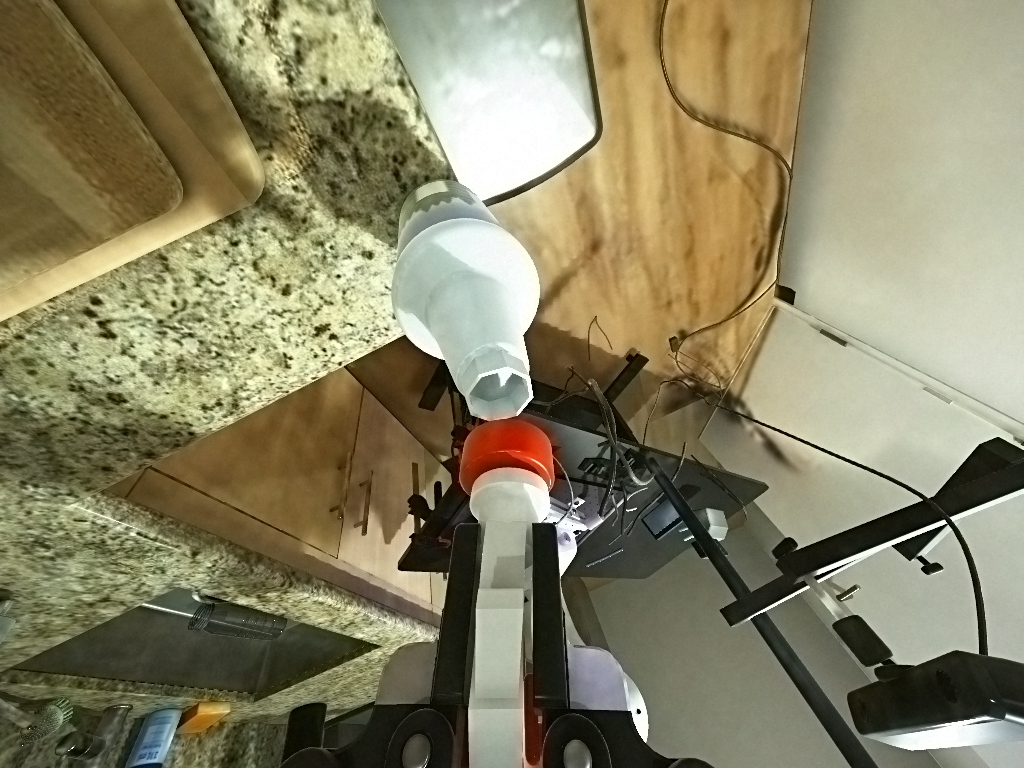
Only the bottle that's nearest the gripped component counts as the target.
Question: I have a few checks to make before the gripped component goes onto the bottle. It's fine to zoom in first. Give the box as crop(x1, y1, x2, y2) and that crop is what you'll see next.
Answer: crop(390, 248, 910, 768)
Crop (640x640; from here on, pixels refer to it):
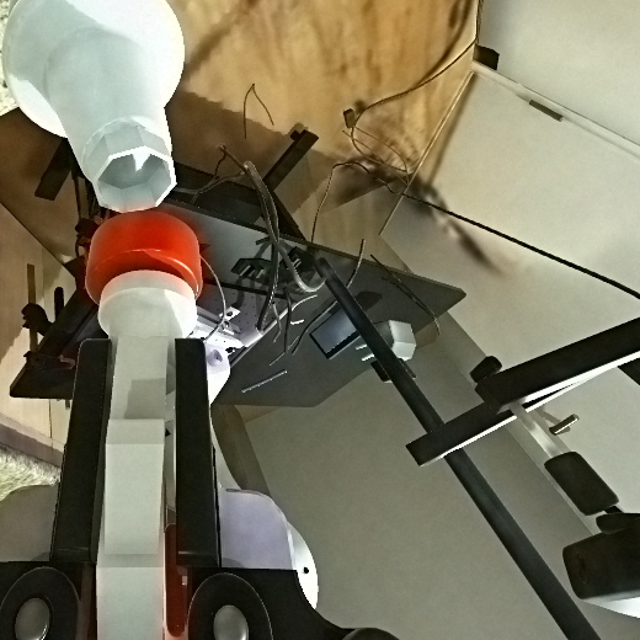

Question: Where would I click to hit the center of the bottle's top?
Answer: (135, 182)

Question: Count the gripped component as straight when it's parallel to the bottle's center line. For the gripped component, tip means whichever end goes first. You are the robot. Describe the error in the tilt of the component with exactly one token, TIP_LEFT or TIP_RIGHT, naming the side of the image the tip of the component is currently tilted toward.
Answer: TIP_RIGHT

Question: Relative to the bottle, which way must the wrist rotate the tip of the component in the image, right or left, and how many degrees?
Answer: Left, 13 degrees

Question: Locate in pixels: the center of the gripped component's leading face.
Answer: (144, 250)

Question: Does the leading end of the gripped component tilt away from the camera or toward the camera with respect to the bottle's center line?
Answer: away

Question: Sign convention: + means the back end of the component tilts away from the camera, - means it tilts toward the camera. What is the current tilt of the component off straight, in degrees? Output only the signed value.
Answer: -4

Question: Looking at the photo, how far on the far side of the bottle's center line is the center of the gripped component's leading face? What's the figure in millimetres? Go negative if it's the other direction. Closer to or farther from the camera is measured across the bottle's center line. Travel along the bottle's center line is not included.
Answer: 13.7

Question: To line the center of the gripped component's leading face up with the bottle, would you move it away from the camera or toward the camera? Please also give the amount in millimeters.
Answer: toward, 13.7 mm

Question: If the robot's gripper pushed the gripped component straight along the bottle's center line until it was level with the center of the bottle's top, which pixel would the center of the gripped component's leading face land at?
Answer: (134, 215)

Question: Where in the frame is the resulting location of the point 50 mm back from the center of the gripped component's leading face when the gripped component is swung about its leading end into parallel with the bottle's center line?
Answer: (195, 424)
